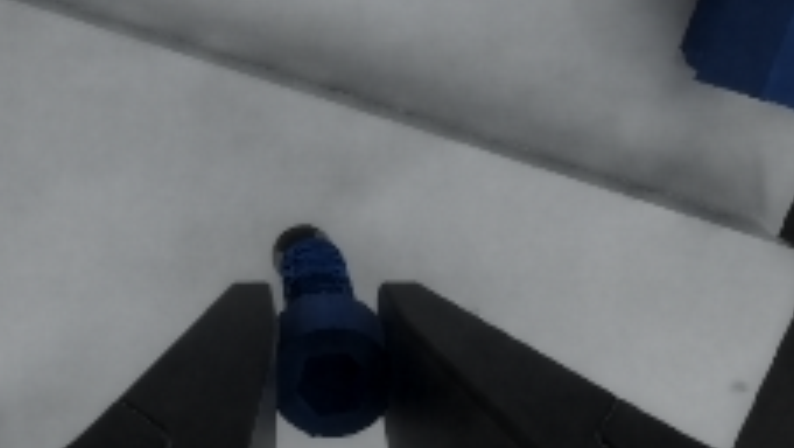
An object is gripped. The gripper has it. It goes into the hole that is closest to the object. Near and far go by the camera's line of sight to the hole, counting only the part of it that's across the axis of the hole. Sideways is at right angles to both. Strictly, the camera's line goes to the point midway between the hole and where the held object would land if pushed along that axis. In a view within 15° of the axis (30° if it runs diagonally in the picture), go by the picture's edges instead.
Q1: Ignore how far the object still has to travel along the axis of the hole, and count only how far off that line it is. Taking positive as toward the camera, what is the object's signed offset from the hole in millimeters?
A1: +4.8 mm
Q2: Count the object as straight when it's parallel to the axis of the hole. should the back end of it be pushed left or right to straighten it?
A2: right
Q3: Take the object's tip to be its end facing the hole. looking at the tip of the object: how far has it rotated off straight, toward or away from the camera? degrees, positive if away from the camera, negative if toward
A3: -2°
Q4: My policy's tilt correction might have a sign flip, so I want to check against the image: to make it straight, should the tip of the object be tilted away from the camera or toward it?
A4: The tip should be tilted away from the camera.
